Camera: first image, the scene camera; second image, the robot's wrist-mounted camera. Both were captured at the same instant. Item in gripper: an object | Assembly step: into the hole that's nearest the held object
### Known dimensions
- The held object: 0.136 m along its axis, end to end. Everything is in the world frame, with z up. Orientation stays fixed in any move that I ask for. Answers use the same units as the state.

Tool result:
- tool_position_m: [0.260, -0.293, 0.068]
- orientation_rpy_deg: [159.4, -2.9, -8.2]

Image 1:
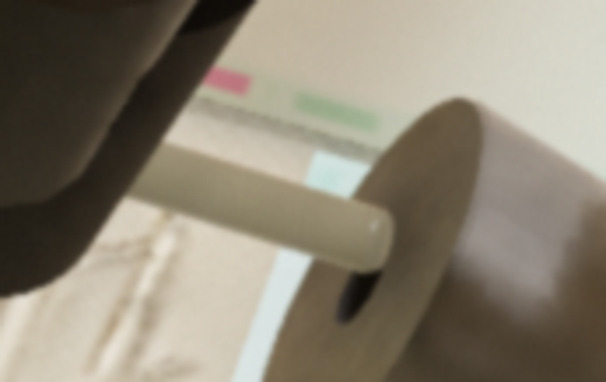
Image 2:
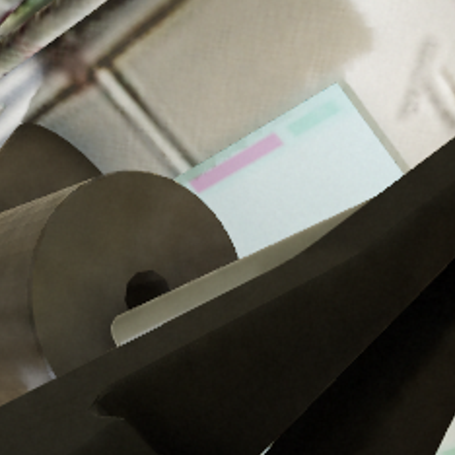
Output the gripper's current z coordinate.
0.068

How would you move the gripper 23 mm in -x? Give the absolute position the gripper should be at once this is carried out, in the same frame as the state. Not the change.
[0.237, -0.293, 0.068]
